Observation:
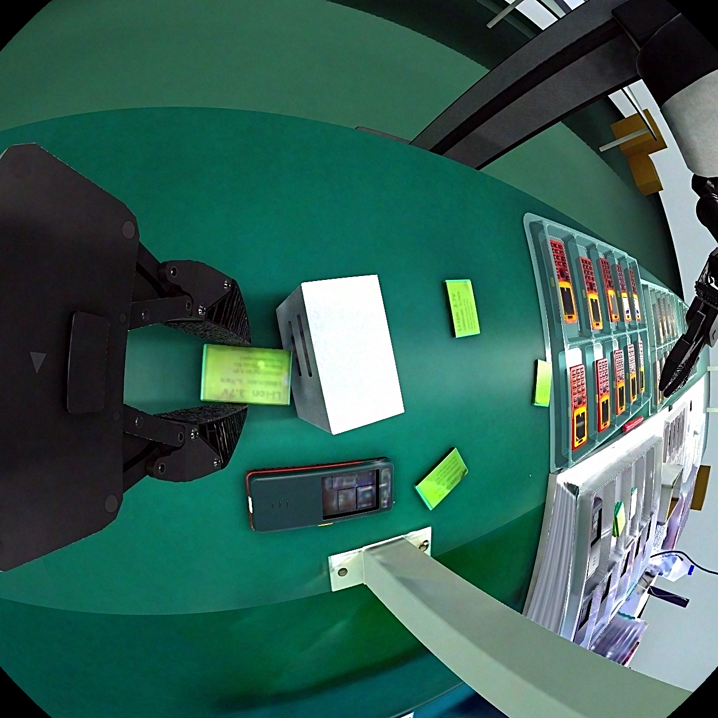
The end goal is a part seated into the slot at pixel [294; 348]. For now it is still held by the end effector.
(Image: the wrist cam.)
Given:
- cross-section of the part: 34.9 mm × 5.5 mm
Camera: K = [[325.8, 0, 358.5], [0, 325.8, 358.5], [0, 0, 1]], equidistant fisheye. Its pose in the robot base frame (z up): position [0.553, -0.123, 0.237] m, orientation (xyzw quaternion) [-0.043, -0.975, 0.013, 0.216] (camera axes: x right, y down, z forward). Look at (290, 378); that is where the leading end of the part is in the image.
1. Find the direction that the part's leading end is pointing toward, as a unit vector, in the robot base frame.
[-0.98, 0.15, 0.09]
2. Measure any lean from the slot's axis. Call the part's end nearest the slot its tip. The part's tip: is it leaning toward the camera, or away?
toward
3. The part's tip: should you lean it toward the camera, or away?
away
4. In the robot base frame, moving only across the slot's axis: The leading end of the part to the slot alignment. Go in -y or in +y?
-y
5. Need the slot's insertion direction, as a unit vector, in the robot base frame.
[-0.99, -0.12, 0.00]
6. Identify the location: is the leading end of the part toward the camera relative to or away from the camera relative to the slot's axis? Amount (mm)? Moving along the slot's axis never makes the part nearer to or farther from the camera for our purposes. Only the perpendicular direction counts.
Unclear from this view: probably between 9 mm toward and 2 mm away. A closer look or another angle would help.
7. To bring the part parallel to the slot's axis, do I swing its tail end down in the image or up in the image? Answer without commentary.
Down
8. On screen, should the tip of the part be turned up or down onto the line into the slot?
up
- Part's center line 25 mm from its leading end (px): (251, 375)
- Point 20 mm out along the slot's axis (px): (264, 354)
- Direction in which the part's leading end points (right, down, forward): [0.94, 0.07, 0.33]
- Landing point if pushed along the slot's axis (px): (300, 375)
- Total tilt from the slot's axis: 16.6 deg
